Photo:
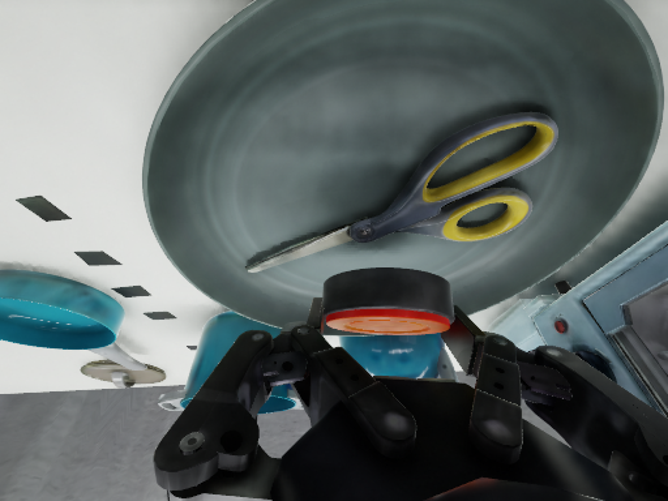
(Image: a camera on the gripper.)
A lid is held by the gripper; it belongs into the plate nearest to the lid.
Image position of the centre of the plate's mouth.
[383, 256]

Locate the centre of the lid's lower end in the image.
[384, 287]

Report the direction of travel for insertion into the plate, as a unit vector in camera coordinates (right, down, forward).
[-0.04, -0.78, 0.63]

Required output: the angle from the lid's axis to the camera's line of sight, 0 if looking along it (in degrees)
74°

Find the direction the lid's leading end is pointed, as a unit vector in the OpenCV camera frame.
[0.06, -0.92, 0.39]

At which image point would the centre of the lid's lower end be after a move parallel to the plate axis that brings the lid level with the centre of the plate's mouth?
[380, 266]

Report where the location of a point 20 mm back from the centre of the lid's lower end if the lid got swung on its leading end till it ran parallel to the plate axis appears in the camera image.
[390, 319]

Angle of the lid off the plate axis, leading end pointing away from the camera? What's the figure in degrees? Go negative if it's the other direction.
-14

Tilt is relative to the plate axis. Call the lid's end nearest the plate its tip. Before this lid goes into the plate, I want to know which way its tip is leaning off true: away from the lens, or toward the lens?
Toward the lens

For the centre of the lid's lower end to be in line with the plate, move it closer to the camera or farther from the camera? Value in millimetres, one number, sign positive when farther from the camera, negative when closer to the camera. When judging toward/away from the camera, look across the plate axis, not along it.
-10.5

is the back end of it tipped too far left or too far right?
left

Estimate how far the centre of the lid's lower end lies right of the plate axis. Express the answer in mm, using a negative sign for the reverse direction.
-2.7

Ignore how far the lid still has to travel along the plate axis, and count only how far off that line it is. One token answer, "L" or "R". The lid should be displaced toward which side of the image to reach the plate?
R

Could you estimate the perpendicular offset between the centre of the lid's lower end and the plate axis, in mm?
10.8 mm
